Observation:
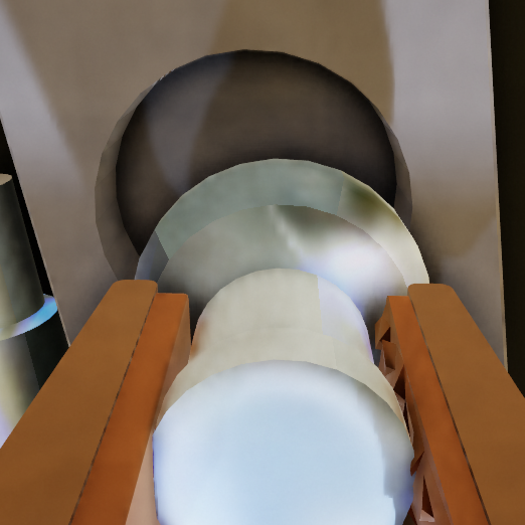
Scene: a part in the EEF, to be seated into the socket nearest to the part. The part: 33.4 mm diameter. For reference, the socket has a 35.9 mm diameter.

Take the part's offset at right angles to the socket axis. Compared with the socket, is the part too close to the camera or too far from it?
Too far
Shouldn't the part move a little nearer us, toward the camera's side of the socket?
Yes
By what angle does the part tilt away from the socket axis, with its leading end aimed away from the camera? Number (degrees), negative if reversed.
1
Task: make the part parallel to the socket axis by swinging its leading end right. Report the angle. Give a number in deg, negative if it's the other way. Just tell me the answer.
-1
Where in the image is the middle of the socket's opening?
[253, 214]
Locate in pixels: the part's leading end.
[281, 299]
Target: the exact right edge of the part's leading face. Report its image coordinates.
[423, 304]
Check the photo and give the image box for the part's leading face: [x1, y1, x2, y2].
[139, 158, 424, 423]
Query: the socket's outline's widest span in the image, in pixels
318
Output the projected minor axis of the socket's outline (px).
303
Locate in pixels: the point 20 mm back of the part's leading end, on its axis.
[280, 387]
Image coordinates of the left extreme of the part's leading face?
[138, 294]
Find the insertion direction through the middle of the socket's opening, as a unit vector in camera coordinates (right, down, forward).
[0.00, -0.34, 0.94]
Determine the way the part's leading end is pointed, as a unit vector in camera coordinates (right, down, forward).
[0.01, -0.32, 0.95]
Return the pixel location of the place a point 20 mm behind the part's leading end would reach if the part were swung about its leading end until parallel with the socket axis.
[282, 391]
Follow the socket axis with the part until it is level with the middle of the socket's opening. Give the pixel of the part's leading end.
[281, 296]
